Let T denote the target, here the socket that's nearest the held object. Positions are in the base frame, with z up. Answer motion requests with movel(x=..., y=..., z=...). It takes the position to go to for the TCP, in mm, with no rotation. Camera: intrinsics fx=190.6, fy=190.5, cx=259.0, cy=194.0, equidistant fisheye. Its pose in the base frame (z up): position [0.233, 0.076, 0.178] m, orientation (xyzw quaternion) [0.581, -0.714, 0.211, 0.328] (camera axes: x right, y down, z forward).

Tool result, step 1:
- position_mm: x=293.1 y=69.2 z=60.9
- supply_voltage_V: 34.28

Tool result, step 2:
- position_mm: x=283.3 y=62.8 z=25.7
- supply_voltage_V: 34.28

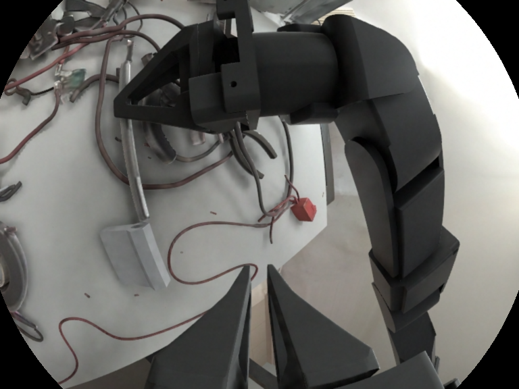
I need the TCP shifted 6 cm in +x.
movel(x=343.3, y=62.8, z=25.7)
